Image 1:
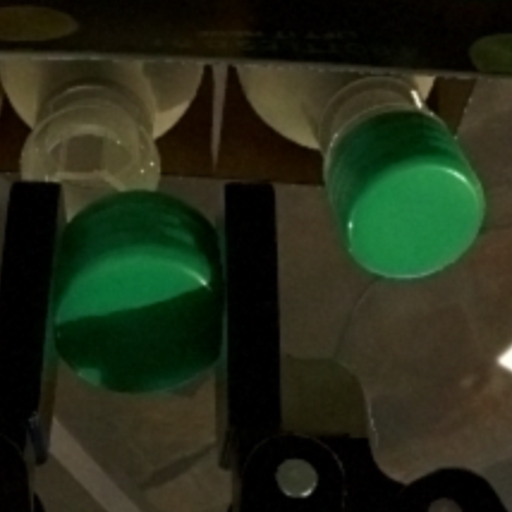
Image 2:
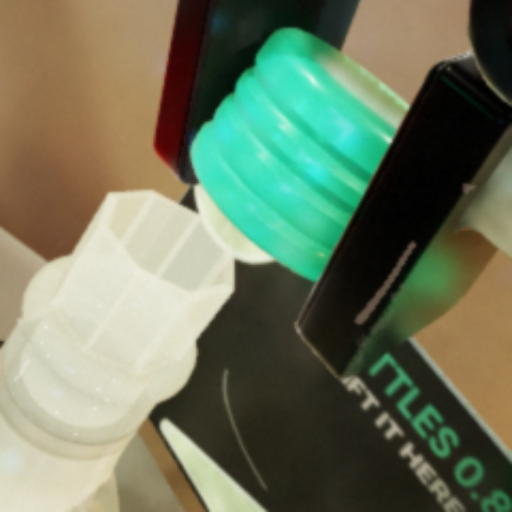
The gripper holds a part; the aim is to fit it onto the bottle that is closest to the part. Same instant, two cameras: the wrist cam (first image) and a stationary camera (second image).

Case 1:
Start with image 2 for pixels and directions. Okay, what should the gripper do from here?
Tilt the part's tail end 2.5° to the left and 4.6° nearer to the camera, pivoting on its leading end. Move the part 9 mm to the left and 3 mm further from the camera. Then slide it straight on.
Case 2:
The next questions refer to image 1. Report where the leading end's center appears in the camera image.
(139, 261)
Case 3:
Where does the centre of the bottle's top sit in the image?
(85, 220)
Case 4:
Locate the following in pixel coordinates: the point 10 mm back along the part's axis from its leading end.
(139, 298)
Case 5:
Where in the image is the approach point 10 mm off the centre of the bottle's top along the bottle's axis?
(82, 256)
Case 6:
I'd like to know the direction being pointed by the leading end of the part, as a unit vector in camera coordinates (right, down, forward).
[-0.01, -0.47, 0.88]
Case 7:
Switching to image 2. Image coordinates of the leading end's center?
(278, 212)
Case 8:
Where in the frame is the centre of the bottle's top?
(170, 241)
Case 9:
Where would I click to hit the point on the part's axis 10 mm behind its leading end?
(332, 146)
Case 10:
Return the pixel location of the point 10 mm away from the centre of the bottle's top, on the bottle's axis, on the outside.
(210, 183)
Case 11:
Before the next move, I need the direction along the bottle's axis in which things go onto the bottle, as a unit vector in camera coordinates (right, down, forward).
[-0.53, 0.74, 0.42]
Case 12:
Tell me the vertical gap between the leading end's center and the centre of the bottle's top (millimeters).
14
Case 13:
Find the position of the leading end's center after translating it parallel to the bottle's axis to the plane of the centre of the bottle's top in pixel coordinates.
(219, 291)
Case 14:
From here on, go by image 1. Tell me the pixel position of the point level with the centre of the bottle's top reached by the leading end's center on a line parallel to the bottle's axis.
(139, 211)
